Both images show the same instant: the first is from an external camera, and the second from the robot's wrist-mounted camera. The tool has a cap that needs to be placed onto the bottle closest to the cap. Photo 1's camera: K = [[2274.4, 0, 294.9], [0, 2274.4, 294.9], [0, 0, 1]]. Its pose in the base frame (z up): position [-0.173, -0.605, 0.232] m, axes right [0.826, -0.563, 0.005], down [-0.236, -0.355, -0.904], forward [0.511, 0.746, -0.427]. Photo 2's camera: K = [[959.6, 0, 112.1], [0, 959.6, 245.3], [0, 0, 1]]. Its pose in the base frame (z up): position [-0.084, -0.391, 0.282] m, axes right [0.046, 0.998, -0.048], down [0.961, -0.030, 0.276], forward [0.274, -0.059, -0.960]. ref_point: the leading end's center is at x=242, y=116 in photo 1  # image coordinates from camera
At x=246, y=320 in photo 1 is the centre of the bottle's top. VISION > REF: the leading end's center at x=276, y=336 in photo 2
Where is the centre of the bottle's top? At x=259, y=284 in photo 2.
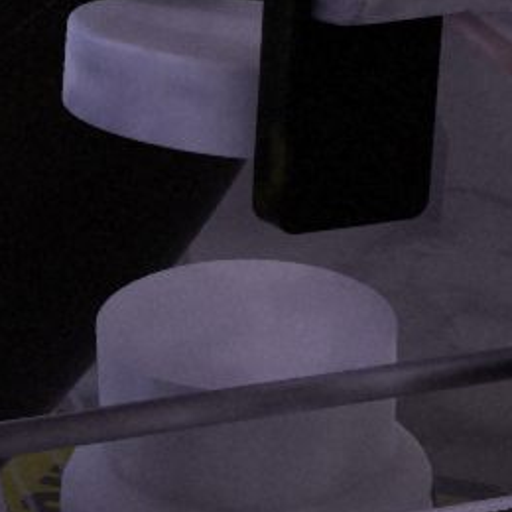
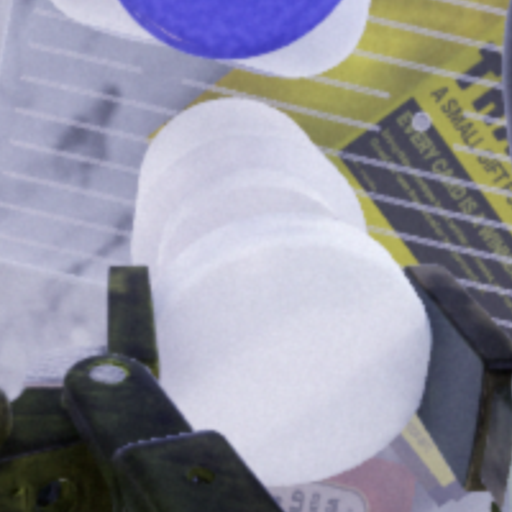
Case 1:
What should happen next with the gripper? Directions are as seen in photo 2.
Tilt the cap's tail end 10° toward the camera, pivoting on its leading end. Then guide it straight on.
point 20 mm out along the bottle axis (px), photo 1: x=245, y=184
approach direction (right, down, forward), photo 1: [0.00, 0.90, 0.43]
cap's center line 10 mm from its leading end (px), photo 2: x=287, y=368
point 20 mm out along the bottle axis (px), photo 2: x=269, y=319
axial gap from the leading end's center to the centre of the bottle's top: 30 mm
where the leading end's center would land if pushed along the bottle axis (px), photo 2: x=259, y=282
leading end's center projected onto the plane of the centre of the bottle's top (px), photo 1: x=243, y=321
